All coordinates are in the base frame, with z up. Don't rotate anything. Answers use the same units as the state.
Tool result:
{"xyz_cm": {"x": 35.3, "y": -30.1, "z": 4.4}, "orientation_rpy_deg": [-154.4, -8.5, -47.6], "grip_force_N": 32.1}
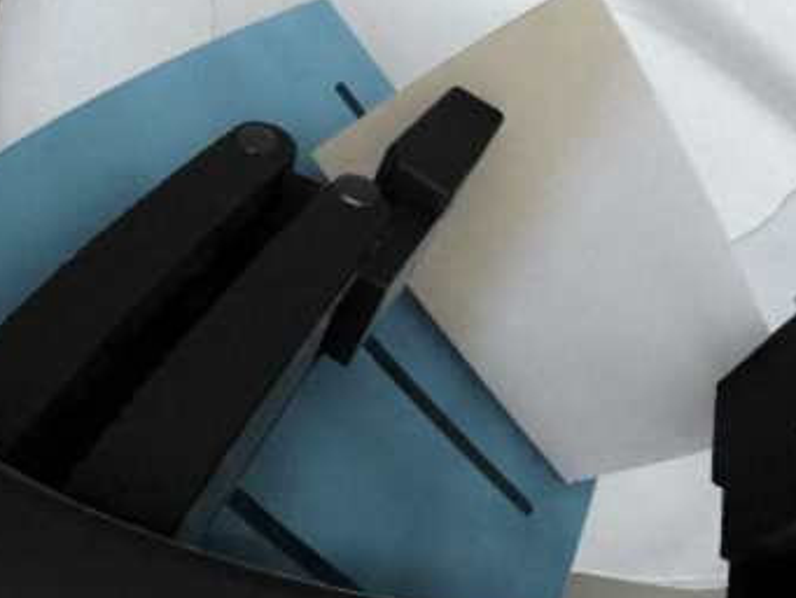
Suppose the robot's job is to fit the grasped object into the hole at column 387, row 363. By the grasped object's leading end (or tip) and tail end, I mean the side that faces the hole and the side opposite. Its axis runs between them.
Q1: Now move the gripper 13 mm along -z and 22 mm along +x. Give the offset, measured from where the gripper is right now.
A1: {"x": 2.2, "y": 0.0, "z": -1.3}
